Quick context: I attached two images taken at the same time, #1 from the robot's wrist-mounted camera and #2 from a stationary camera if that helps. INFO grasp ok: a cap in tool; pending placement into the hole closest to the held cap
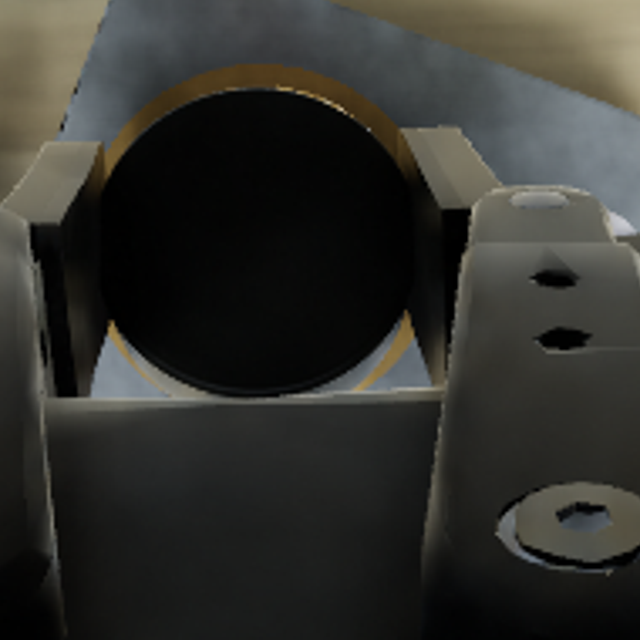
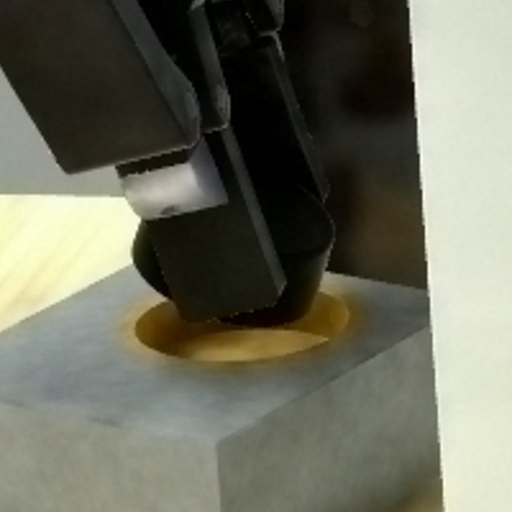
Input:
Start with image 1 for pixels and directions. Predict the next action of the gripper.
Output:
Swing the cap's rear end 4.1° left and 21.6° down in the image, pivoting on its leading end. Shift the cap 2.9 mm up in the image. Then guide it straight in.

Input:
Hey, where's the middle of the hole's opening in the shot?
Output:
(258, 244)

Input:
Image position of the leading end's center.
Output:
(257, 273)

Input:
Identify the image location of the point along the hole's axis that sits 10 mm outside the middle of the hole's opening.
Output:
(251, 250)

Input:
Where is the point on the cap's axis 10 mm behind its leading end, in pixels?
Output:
(256, 250)

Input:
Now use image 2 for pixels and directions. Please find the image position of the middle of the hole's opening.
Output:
(241, 321)

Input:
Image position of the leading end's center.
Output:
(223, 274)

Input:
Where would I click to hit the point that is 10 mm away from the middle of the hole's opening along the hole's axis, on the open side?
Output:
(238, 275)

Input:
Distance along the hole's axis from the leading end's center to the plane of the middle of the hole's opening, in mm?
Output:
10.5 mm

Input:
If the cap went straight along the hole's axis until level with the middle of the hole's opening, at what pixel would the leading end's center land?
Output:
(226, 322)

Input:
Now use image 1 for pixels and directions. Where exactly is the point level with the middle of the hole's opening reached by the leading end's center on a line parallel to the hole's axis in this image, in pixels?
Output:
(265, 265)

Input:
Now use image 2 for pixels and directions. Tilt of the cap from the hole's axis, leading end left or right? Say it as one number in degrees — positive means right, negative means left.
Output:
-19.4

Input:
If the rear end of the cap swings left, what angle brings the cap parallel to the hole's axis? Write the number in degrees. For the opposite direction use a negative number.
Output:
19.4
